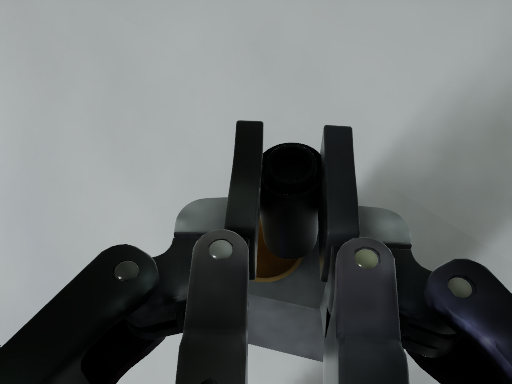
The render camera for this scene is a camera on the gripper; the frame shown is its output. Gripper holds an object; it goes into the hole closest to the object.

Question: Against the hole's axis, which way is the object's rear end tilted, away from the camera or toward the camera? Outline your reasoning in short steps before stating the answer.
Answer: If it were straight, the object would be seen about 32° from end-on
It's seen about 35° from end-on
Its rear end leans 35 - 32 = 3° away from the camera, so its leading end points toward the camera
So: Away
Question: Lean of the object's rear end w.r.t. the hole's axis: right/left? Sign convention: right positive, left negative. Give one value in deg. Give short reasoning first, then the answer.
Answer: Leading end at (290, 237)
30 mm back along its center line: (291, 172)
If it were straight, that would be at (279, 177)
The difference has a component of 12.8 px right
At about 3.77 px/mm, that's 12.8 / 3.77 = 3.4 mm
Its rear end leans asin(3.4 / 30) = 7° that way, so its leading end points left
So: +7
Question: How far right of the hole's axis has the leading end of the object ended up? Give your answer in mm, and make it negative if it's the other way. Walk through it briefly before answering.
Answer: Leading end at (290, 237), hole at (267, 245)
Gap along the axis ≈ 3.5 mm
Pushed straight in, it lands at (291, 243)
Its miss has a component of 24.0 px right
Scale that way ≈ 3.19 px/mm
Offset = 24.0 / 3.19 = 7.5 mm
So: +7.5
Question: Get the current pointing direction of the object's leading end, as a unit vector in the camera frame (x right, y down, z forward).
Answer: [0.04, 0.64, 0.77]
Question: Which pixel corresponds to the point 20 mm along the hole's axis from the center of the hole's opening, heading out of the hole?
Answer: (258, 210)
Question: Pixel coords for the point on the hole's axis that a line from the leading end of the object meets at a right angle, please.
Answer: (265, 240)
